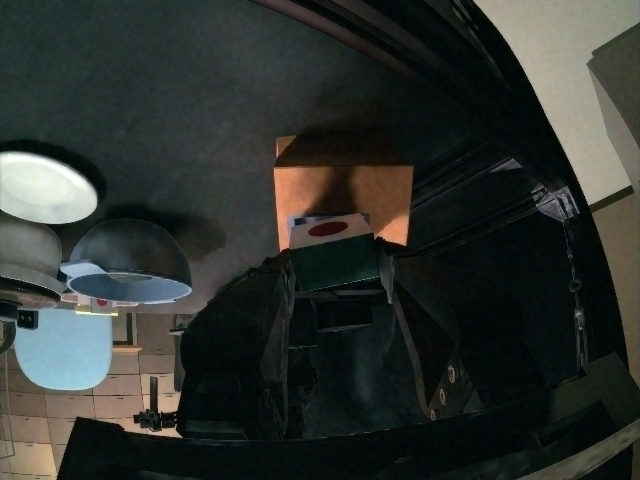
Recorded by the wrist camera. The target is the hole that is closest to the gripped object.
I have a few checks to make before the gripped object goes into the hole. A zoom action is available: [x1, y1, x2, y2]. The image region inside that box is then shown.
[270, 180, 400, 310]
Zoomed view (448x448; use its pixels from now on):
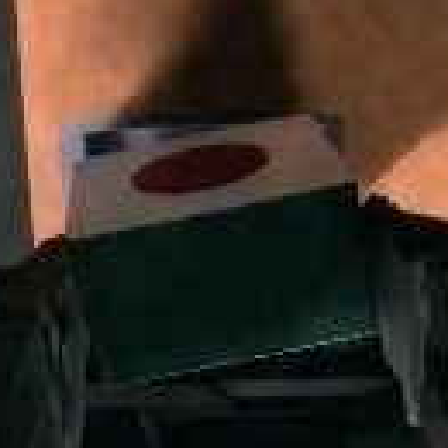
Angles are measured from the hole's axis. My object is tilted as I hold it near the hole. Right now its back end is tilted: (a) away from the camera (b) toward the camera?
b
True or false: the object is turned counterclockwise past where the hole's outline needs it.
True
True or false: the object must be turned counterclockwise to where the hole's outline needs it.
False
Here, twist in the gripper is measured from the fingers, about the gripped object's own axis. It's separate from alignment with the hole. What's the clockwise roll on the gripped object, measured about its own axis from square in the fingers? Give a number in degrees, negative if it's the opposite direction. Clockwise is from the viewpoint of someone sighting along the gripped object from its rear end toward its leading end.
-7
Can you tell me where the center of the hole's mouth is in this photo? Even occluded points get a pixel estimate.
(202, 191)
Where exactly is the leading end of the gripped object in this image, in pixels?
(204, 199)
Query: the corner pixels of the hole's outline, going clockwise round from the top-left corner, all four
(79, 129), (323, 121), (317, 249), (87, 258)
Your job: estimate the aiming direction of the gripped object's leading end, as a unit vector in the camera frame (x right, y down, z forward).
[-0.04, -0.31, 0.95]
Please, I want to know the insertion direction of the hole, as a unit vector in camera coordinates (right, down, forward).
[-0.04, -0.46, 0.89]
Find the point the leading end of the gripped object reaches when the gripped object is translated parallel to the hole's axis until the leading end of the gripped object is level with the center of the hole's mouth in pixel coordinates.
(203, 191)
